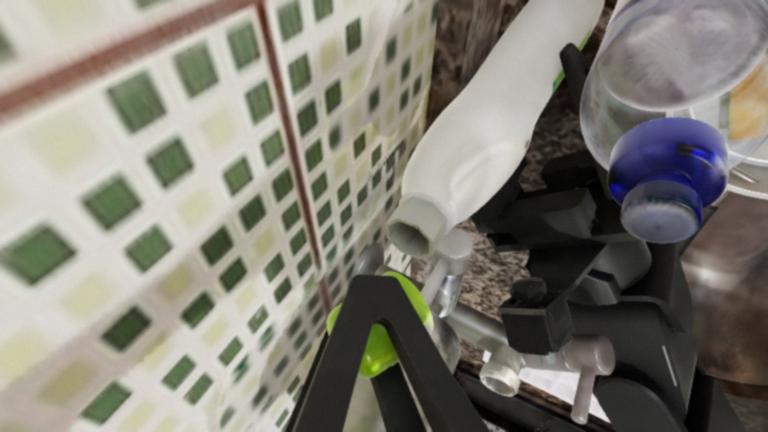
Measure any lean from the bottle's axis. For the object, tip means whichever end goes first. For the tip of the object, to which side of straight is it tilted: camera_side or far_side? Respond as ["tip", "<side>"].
["tip", "far_side"]

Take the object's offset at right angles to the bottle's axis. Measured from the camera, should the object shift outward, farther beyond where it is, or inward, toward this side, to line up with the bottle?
Inward

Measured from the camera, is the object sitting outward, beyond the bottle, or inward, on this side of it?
Outward

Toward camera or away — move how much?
5 mm toward the camera.

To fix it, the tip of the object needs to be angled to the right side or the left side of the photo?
It needs to be angled to the left side.

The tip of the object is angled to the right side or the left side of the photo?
It is angled to the right side.

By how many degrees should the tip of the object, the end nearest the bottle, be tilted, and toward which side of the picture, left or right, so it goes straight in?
22° to the left

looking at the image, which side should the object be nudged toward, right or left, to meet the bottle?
left
